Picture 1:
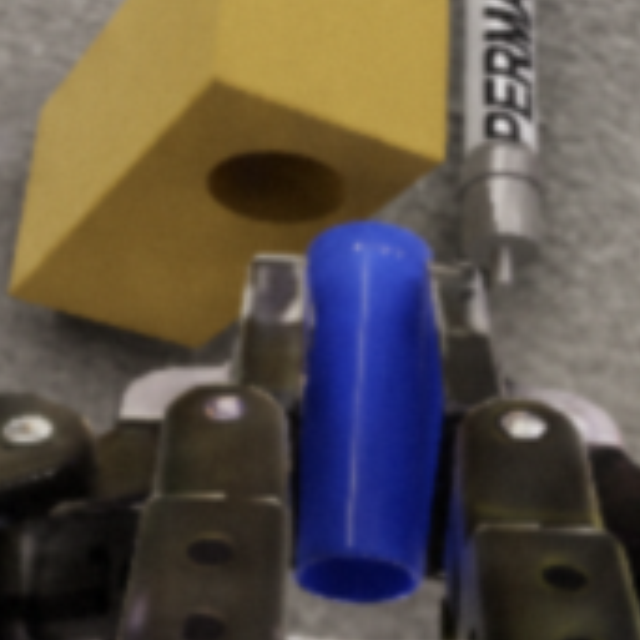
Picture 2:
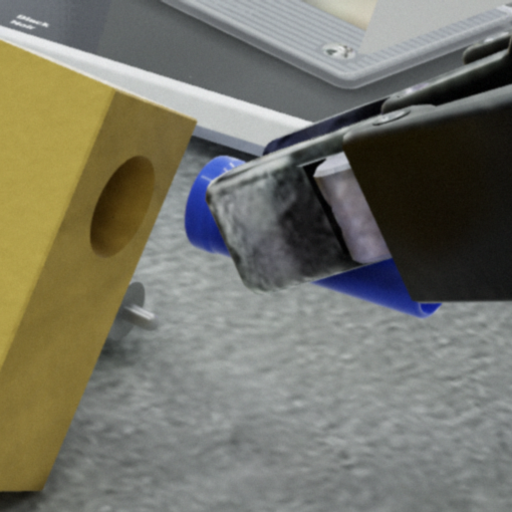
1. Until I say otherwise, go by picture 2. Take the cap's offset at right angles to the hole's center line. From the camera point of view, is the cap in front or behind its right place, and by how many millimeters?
Behind, 10.8 mm
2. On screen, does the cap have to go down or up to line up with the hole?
Down
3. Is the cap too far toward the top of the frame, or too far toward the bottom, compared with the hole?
Too far toward the top
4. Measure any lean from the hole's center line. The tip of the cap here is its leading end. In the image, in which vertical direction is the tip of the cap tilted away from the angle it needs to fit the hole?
Down
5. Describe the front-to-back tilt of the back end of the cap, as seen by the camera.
Leaning toward the camera
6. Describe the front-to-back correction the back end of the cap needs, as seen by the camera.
Leaning away from the camera
